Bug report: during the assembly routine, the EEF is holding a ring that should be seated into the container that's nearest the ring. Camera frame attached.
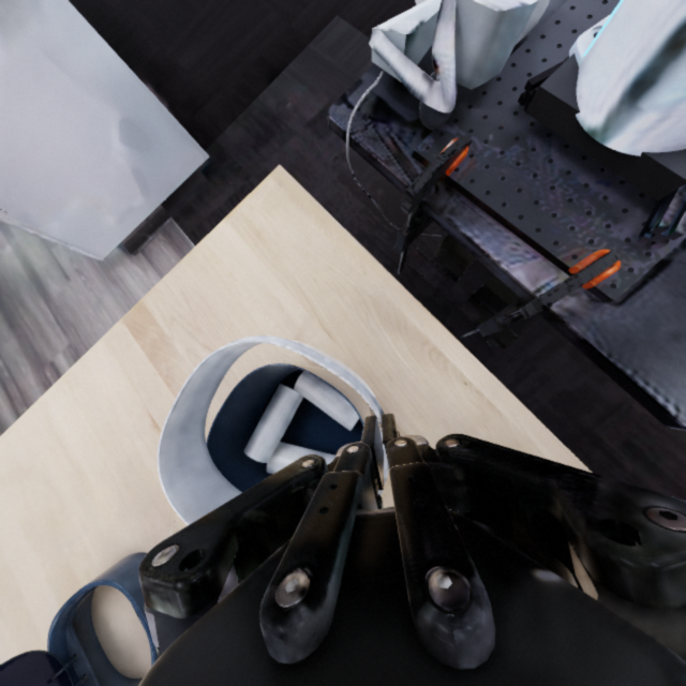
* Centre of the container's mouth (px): (283, 448)
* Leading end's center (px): (289, 430)
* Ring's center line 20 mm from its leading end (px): (279, 443)
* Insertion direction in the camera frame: [0.16, 0.11, 0.98]
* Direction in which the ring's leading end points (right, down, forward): [0.11, -0.06, 0.99]
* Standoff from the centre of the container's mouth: 24.4 mm
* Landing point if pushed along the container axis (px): (300, 423)
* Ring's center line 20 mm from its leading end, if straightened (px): (278, 438)
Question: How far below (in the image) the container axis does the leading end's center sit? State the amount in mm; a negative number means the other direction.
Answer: -20.9
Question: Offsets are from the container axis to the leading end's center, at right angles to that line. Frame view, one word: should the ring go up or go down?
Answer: down
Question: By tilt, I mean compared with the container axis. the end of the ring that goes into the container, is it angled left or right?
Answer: left
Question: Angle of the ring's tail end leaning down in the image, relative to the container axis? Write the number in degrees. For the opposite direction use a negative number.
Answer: 10
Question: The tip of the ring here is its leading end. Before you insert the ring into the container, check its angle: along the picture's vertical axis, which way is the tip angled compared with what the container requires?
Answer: Up
